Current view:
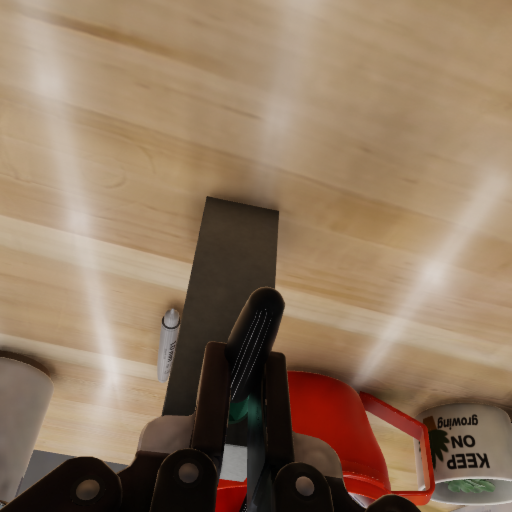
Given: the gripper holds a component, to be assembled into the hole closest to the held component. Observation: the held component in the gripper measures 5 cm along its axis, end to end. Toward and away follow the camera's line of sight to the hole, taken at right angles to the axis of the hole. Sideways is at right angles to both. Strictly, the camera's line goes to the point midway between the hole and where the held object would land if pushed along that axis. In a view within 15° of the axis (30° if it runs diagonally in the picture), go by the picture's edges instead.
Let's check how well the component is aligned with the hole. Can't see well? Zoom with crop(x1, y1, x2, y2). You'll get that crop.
crop(160, 300, 310, 450)
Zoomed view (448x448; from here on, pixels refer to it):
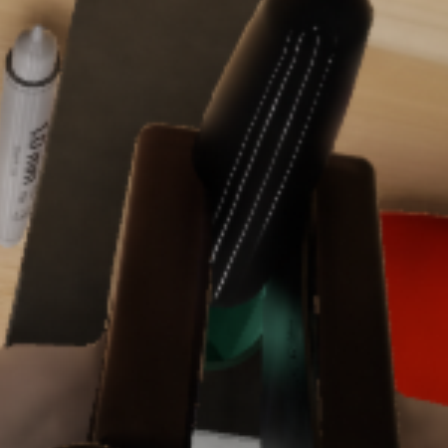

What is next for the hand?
It's lined up and straight, so slide it straight in.
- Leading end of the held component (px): [219, 253]
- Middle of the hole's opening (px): [208, 292]
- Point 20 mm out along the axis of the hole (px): [241, 214]
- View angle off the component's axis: 25°
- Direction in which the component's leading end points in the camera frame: [-0.21, 0.62, 0.75]
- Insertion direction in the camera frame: [-0.21, 0.62, 0.76]
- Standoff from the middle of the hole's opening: 10 mm
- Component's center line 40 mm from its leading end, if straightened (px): [302, 56]
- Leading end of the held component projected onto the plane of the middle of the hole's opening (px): [203, 291]
